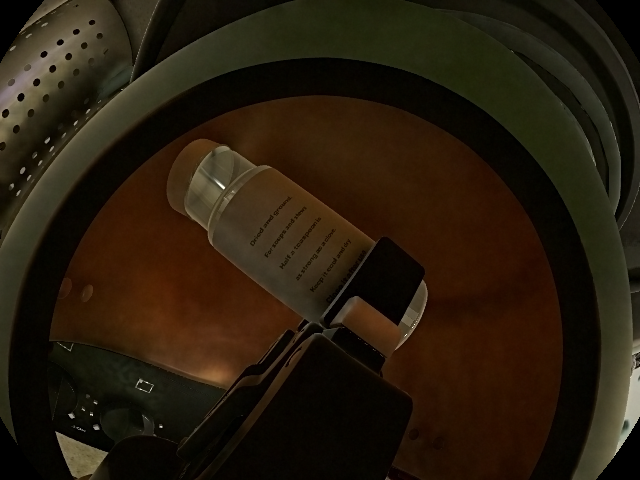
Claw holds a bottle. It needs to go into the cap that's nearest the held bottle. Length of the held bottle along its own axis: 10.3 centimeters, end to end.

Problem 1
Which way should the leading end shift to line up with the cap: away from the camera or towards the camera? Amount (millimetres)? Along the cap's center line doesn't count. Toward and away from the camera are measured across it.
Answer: Away, 7 mm
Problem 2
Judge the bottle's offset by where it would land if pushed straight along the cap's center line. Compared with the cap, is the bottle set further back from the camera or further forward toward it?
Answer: Further forward
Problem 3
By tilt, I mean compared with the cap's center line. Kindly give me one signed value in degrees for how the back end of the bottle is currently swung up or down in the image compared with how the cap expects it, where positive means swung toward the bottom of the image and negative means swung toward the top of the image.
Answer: +12°
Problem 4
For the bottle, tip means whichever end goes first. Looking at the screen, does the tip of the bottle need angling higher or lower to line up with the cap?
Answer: Lower
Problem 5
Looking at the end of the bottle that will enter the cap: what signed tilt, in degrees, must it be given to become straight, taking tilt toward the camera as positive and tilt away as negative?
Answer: 2°
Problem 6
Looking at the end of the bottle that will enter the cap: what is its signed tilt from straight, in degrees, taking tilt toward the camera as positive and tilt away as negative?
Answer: -2°
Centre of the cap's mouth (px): x=211, y=183
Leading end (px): x=213, y=184
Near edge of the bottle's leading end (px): x=194, y=175
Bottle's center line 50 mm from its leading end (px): x=299, y=250
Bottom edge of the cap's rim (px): x=196, y=220
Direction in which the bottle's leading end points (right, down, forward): [-0.80, -0.60, 0.03]
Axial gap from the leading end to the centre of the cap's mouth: 5 mm
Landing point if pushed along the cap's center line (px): x=205, y=180
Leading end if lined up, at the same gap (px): x=219, y=187
